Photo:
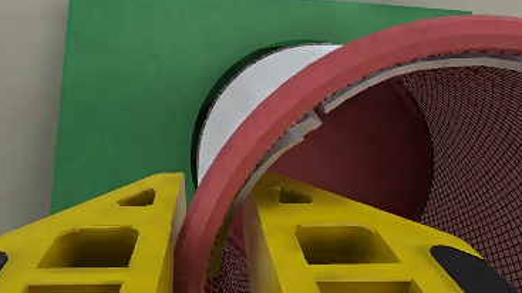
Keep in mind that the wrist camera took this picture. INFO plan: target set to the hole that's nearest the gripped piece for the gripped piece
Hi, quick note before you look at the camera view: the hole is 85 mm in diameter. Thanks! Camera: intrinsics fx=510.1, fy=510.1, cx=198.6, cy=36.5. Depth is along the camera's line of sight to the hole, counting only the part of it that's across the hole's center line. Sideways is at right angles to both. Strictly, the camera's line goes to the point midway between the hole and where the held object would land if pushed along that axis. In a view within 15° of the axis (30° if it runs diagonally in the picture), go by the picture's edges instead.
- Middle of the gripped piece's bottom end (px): (315, 161)
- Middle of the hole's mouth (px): (307, 156)
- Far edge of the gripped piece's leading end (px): (423, 206)
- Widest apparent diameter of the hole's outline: 239 px
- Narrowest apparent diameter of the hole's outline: 226 px
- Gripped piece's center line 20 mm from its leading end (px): (332, 179)
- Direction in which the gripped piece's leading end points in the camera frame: [-0.02, -0.01, 1.00]
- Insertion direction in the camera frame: [-0.10, 0.11, 0.99]
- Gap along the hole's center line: 13.5 mm
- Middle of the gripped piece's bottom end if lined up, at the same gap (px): (319, 161)
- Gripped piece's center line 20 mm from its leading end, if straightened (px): (337, 170)
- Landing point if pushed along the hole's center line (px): (303, 156)
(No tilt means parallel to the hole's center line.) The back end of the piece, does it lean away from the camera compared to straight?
No
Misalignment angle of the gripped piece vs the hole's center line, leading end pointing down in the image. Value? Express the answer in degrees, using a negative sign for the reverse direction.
-8
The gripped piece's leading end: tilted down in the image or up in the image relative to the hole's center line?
Up
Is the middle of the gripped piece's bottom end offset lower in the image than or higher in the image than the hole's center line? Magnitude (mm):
0.7 mm lower
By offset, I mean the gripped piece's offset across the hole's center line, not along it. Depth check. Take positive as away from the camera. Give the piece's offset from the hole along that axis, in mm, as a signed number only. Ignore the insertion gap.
-1.3
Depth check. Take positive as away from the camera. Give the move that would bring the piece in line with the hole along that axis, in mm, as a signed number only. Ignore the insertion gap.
+1.3
